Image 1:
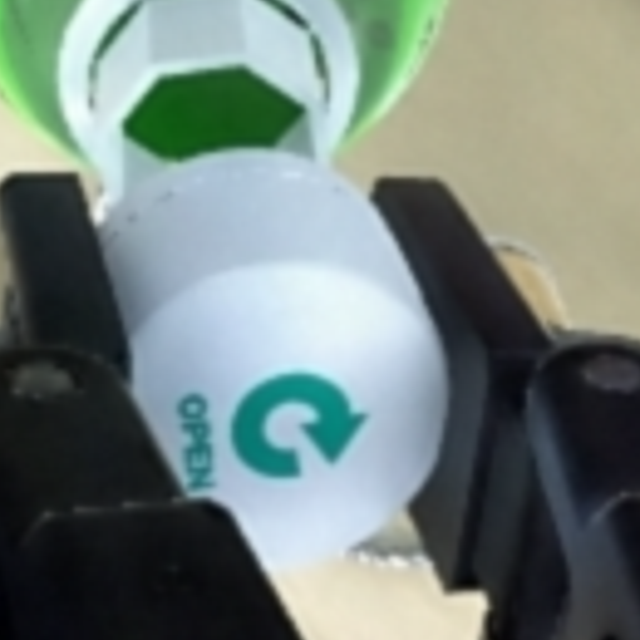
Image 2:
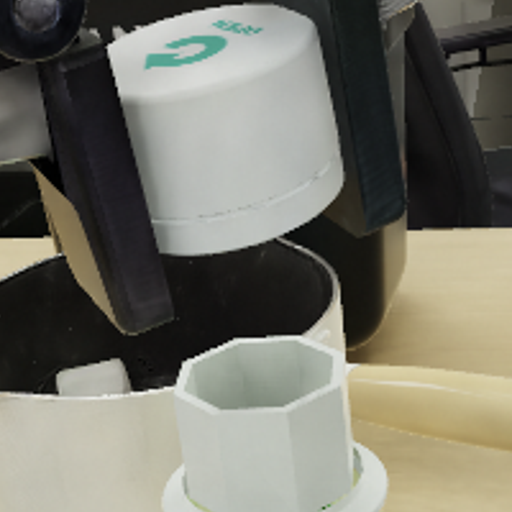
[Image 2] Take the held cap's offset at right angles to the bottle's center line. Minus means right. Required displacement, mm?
-0.9 mm
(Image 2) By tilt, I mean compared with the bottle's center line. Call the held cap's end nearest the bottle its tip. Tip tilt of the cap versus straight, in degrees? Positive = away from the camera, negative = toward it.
+6°
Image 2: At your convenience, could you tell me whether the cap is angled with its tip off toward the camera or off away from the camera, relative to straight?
Away
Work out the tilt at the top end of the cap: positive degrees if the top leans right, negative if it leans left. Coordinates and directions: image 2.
-5°
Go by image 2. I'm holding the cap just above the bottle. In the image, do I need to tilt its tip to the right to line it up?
No
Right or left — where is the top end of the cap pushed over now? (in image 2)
It is pushed over to the left.
